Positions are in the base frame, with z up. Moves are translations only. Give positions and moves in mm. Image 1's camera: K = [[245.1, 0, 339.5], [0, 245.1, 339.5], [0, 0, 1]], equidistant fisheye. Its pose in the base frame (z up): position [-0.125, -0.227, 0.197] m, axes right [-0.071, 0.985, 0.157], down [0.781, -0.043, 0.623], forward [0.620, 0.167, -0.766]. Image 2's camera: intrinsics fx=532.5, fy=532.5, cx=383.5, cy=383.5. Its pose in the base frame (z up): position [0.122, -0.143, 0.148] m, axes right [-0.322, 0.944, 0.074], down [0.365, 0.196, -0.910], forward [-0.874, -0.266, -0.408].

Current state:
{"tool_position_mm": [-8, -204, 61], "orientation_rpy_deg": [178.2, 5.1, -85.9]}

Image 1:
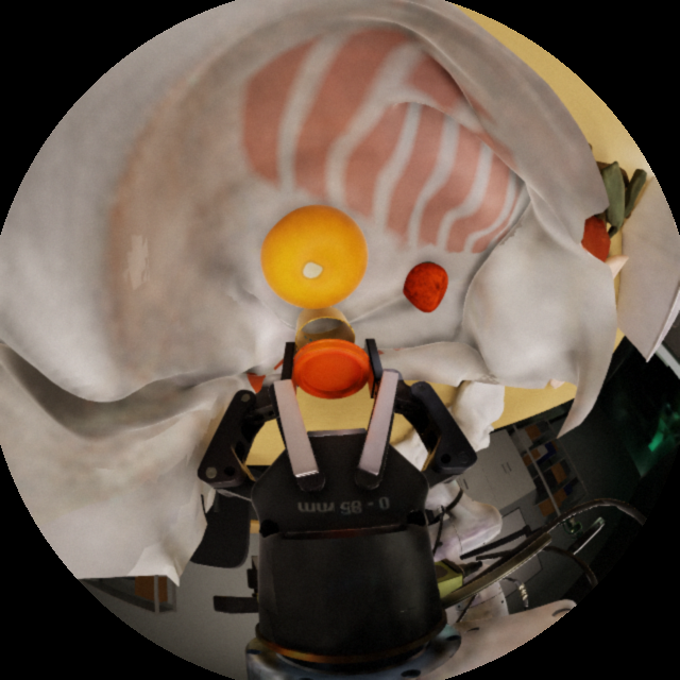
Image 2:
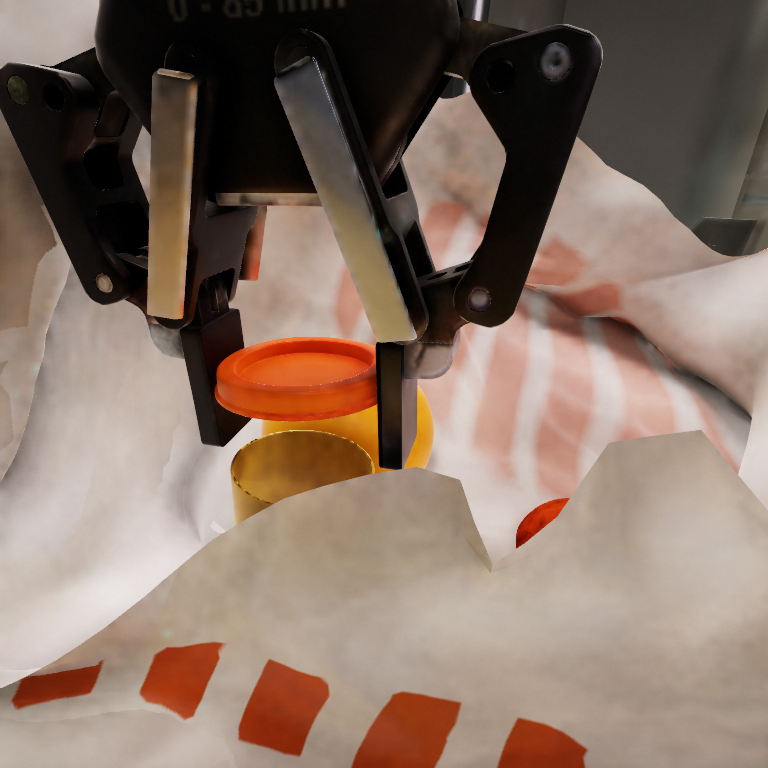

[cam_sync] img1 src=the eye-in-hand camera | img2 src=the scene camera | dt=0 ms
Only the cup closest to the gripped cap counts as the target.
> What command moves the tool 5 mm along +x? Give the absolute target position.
[-3, -204, 61]

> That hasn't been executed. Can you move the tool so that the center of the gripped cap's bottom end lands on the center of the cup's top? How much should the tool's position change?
[0, -1, -28]
